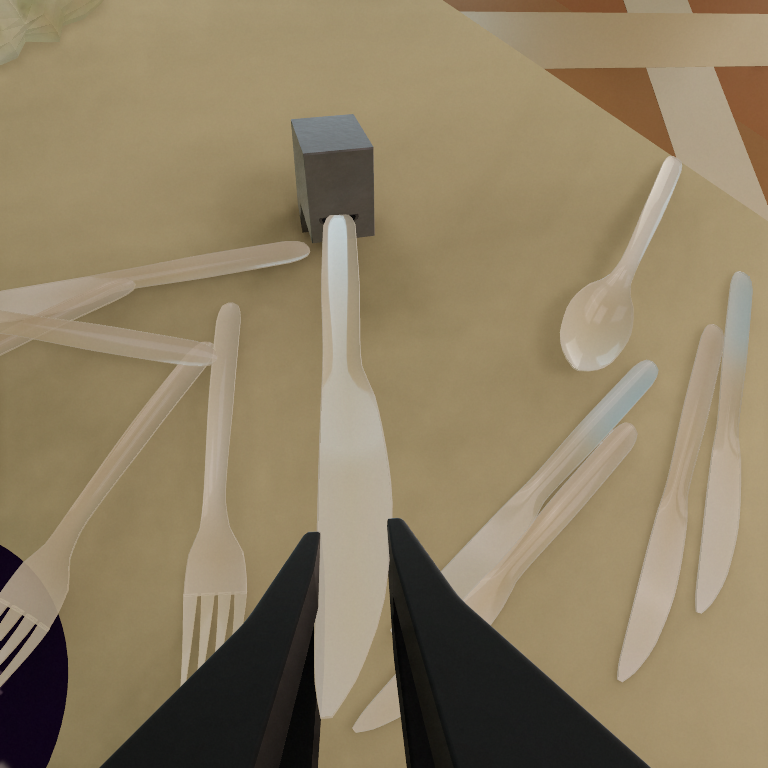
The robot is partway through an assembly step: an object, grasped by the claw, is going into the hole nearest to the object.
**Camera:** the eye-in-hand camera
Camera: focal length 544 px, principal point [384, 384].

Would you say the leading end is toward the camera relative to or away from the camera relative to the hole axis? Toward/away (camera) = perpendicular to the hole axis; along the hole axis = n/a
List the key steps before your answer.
Leading end at [339, 215], hole at [339, 221]
Gap along the axis ≈ 1.1 mm
Pushed straight in, it lands at [338, 213]
Its miss has a component of 7.1 px toward the camera
Scale that way ≈ 2.41 px/mm
Offset = 7.1 / 2.41 = 2.9 mm
Answer: toward
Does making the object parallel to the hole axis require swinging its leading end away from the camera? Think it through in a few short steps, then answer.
Leading end at [339, 215]
50 mm back along its center line: [342, 290]
If it were straight, that would be at [368, 288]
The difference has a component of 6.5 px toward the camera
At about 2.64 px/mm, that's 6.5 / 2.64 = 2.5 mm
Its back end leans asin(2.5 / 50) = 3° that way, so its leading end points away from the camera
Answer: no
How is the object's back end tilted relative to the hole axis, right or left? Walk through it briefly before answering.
Leading end at [339, 215]
50 mm back along its center line: [342, 290]
If it were straight, that would be at [368, 288]
The difference has a component of 24.9 px left
At about 3.18 px/mm, that's 24.9 / 3.18 = 7.8 mm
Its back end leans asin(7.8 / 50) = 9° that way, so its leading end points right
Answer: left
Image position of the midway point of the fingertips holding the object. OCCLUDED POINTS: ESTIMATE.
[354, 547]
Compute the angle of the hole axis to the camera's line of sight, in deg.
29°
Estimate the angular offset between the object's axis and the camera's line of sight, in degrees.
27°
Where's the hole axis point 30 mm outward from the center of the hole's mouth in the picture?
[354, 261]
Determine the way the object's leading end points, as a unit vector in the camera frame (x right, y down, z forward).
[-0.08, -0.69, 0.72]
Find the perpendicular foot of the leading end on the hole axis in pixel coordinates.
[339, 222]
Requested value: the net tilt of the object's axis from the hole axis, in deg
9°
